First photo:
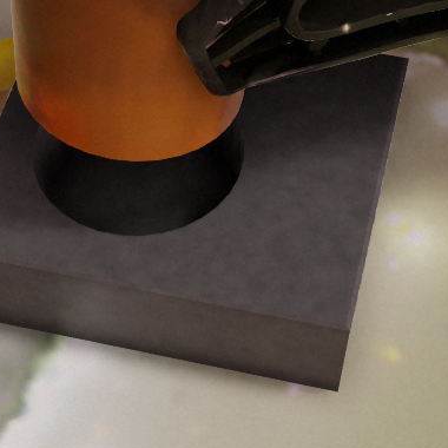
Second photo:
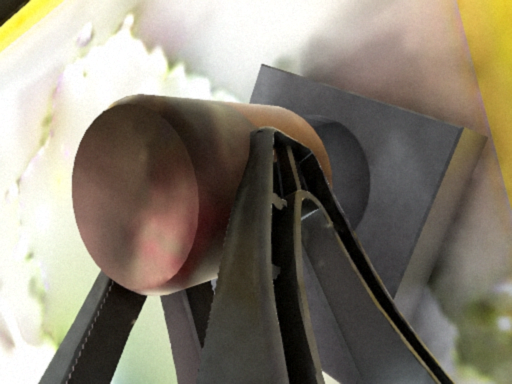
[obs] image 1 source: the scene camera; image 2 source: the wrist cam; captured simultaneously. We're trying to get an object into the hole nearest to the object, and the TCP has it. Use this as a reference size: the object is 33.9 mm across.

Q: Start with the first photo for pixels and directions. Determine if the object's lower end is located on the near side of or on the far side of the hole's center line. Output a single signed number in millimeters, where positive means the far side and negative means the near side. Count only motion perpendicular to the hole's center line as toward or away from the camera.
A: -0.6
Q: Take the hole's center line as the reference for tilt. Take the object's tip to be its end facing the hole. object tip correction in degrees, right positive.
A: 6
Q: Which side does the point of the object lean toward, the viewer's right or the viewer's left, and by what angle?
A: The viewer's left, 6°
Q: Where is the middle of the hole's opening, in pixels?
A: [138, 149]
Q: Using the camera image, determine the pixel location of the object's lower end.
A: [131, 76]
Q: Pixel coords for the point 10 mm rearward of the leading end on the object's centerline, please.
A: [133, 20]
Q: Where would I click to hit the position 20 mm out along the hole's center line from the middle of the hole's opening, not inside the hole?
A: [128, 55]
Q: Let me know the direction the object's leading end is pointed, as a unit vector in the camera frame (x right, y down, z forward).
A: [-0.11, 0.48, 0.87]
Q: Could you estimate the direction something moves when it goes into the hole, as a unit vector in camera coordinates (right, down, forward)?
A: [0.00, 0.44, 0.90]
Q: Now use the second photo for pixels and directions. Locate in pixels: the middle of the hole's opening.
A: [305, 184]
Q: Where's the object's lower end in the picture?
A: [264, 181]
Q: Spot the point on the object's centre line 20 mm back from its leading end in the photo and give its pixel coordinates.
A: [206, 188]
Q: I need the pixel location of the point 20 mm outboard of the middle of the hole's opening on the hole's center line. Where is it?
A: [257, 180]
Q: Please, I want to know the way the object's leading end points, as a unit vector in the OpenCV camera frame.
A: [0.58, -0.08, 0.81]
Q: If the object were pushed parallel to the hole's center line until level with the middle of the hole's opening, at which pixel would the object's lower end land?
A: [304, 184]
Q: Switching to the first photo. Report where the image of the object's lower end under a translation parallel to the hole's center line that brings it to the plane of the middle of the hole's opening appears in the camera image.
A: [139, 152]
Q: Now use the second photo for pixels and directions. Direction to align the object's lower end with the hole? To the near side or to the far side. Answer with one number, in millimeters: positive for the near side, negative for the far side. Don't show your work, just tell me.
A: 0.6
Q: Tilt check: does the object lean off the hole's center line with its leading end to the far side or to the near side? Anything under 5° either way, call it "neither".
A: neither
